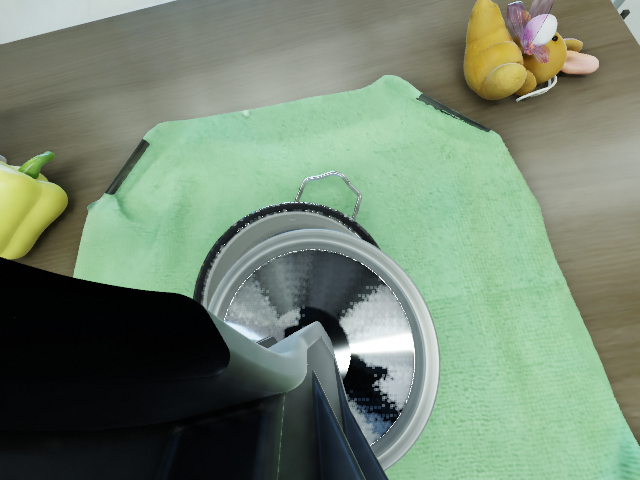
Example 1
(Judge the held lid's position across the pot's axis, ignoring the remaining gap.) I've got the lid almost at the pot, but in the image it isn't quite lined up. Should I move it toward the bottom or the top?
top
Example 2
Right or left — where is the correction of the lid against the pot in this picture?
Left
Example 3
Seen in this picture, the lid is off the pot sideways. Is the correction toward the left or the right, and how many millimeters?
Toward the left, 12.1 mm
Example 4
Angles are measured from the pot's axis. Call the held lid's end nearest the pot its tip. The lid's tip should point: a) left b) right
a
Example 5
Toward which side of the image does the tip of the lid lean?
Right
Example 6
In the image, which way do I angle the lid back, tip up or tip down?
Tip down
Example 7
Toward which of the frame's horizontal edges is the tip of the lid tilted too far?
Toward the top edge
